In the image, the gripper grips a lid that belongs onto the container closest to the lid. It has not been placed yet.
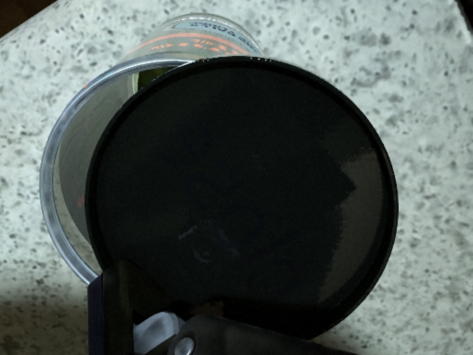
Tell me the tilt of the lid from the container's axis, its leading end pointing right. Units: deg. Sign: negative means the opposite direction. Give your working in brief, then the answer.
Leading end at (238, 205)
10 mm back along its center line: (235, 217)
If it were straight, that would be at (238, 219)
The difference has a component of 3.4 px left
At about 4.13 px/mm, that's 3.4 / 4.13 = 0.8 mm
Its back end leans asin(0.8 / 10) = 5° that way, so its leading end points right
=> 5

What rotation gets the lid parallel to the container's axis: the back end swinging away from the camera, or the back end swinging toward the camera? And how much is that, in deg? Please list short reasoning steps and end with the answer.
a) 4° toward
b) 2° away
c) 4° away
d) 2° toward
If it were straight, the lid would be seen about 20° from end-on
It's seen about 18° from end-on
Its back end leans 20 - 18 = 2° toward the camera, so its leading end points away from the camera
=> b

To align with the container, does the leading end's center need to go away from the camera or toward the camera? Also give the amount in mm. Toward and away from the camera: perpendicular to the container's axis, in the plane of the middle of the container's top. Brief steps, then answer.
Leading end at (238, 205), container at (175, 198)
Gap along the axis ≈ 9.1 mm
Pushed straight on, it lands at (237, 193)
Its miss has a component of 9.5 px toward the camera
Scale that way ≈ 3.48 px/mm
Offset = 9.5 / 3.48 = 2.7 mm
=> 2.7 mm away
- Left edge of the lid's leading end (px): (92, 190)
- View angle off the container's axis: 20°
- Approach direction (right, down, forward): [0.06, -0.33, 0.94]
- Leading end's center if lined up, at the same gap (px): (172, 210)
